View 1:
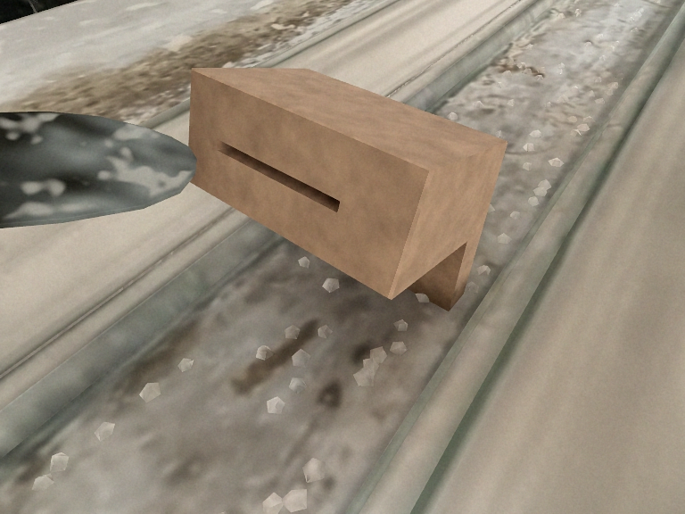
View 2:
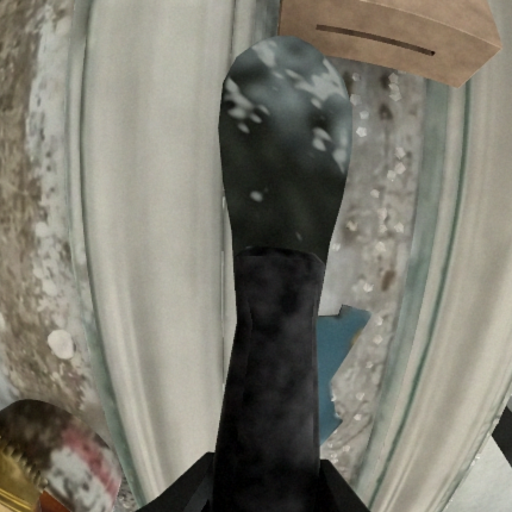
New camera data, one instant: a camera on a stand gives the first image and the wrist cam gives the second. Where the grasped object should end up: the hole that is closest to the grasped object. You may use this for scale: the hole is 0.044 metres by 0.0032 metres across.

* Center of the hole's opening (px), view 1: [273, 173]
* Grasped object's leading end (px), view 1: [189, 148]
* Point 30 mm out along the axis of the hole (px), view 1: [175, 197]
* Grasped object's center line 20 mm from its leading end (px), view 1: [123, 154]
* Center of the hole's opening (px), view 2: [378, 38]
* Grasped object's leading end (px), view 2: [293, 36]
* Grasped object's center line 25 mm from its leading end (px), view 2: [290, 86]
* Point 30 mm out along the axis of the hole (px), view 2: [382, 102]
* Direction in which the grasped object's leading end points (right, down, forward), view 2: [0.07, -0.99, -0.09]
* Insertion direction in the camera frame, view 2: [0.06, -0.99, -0.15]
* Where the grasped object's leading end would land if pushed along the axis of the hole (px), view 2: [293, 30]
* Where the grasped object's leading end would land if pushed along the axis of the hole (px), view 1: [199, 147]
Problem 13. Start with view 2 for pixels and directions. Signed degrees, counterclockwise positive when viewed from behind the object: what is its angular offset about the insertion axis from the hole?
-11
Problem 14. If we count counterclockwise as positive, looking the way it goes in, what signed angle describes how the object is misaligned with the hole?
-11°
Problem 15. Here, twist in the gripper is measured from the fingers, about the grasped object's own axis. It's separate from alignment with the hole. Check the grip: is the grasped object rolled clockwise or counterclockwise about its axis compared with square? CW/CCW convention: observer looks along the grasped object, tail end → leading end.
Clockwise
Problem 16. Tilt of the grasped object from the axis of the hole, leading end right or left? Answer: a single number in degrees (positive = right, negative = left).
0
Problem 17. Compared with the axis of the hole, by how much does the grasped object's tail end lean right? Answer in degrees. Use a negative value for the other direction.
0
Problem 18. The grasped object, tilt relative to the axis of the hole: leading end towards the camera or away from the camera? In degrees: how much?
3 deg away
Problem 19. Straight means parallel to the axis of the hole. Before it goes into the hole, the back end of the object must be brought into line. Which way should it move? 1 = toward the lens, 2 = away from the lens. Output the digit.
2
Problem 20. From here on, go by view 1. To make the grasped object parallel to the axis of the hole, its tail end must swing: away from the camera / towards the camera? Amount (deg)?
1 deg away
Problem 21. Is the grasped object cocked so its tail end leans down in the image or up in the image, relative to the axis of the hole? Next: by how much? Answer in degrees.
3 deg up
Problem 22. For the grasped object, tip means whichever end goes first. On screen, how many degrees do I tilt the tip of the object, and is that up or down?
3°, up
